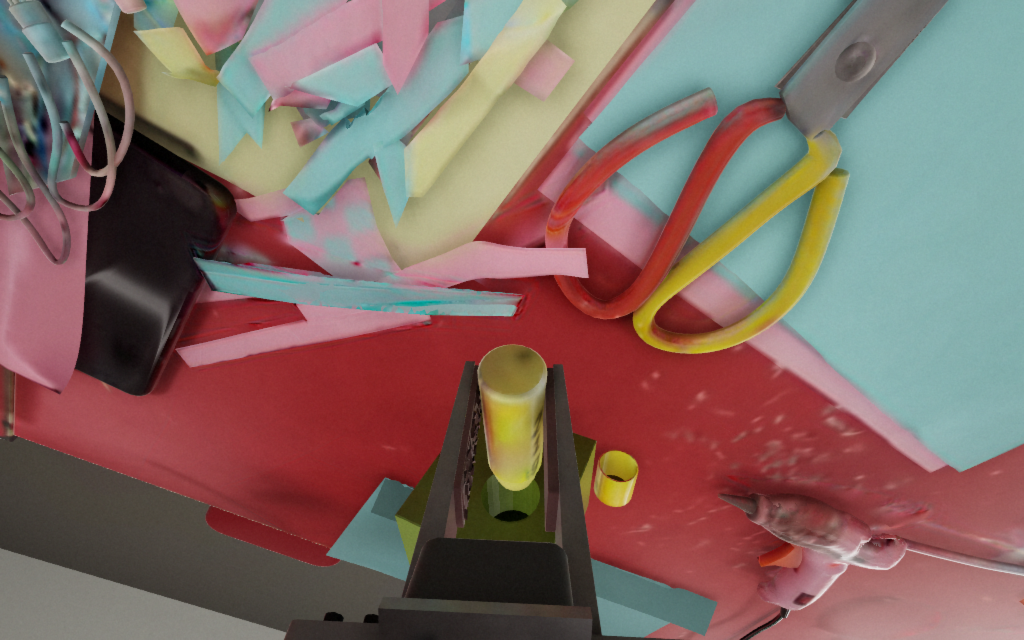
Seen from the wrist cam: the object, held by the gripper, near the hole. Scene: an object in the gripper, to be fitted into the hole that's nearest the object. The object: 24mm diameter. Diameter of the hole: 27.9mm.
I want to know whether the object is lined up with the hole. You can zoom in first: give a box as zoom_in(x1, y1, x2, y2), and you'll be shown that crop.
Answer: zoom_in(410, 290, 730, 610)
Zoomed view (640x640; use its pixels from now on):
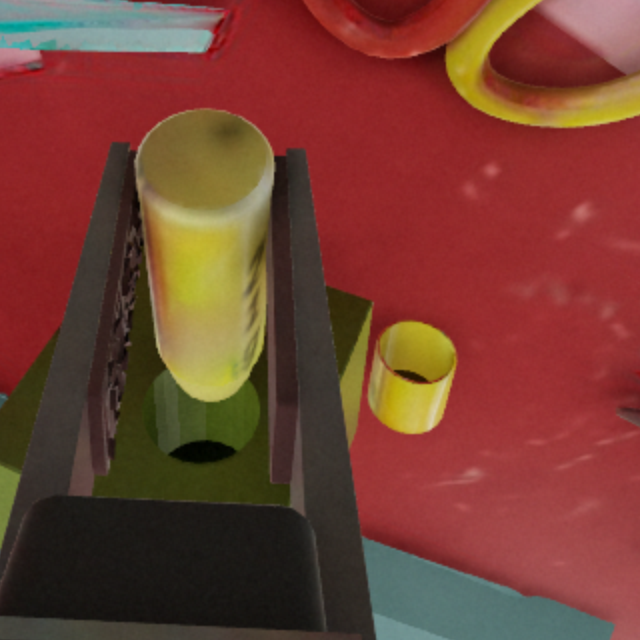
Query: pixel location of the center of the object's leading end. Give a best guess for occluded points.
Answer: (211, 366)
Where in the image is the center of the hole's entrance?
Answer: (201, 408)
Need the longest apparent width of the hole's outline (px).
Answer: 118 px
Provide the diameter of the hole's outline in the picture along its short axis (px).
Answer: 104 px
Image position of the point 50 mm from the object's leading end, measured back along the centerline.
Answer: (207, 255)
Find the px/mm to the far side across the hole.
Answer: 3.7
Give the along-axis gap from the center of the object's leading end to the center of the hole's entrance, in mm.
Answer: 10.1 mm
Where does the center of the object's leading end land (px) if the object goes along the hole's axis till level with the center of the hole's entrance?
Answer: (211, 391)
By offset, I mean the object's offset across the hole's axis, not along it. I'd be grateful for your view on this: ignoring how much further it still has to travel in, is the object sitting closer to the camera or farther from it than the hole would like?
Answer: farther
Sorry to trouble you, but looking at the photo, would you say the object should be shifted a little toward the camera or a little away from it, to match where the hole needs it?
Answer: toward
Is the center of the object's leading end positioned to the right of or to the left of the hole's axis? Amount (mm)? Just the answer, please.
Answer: Right, 2.6 mm
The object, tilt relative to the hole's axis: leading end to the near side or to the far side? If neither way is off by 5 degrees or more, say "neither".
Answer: Far side
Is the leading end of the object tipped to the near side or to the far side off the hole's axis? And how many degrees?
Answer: Far side, 11 degrees
